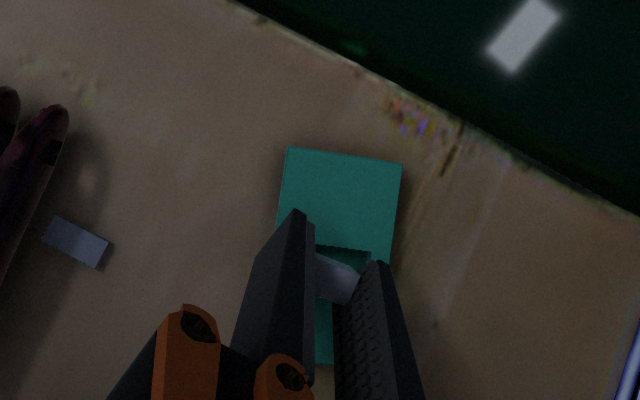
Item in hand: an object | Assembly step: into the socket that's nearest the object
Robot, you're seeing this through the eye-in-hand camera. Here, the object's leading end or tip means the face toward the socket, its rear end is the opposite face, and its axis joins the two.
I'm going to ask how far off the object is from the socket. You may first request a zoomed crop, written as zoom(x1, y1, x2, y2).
zoom(200, 160, 440, 400)
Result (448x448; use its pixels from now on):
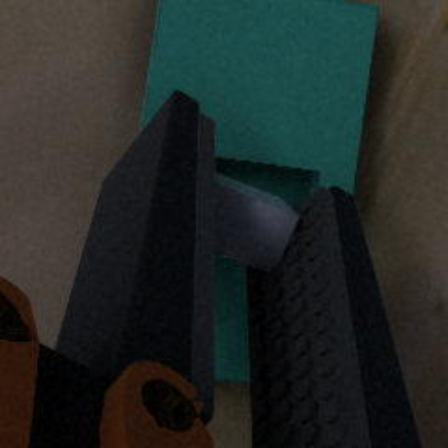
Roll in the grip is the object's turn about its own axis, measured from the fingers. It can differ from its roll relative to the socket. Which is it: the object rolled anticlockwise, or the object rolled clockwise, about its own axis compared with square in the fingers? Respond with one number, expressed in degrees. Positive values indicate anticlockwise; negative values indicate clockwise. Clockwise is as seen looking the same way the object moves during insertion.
9
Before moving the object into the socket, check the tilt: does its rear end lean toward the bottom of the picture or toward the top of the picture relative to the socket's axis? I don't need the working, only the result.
Down
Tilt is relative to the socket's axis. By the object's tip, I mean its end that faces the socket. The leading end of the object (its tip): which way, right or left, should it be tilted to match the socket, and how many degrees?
Right, 8°
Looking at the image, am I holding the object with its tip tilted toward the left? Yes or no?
Yes
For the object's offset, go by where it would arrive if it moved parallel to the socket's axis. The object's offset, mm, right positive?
-10.3 mm
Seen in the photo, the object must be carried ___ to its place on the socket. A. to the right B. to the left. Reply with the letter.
A
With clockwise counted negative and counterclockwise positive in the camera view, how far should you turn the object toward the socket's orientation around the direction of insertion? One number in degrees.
+15°
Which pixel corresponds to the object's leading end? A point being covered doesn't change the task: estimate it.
[212, 204]
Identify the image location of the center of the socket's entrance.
[259, 193]
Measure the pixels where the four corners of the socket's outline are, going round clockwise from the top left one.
[205, 155], [320, 171], [312, 231], [197, 216]
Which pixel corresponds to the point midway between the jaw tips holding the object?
[228, 201]
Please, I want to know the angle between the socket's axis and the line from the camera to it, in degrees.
9
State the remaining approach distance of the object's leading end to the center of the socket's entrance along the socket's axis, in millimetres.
Can't tell exactly when looking along the axis: about 6 to 29 mm. A look from the side would help.
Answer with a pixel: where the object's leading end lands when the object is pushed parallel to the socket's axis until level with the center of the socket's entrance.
[201, 194]
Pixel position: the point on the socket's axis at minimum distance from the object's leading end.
[275, 203]
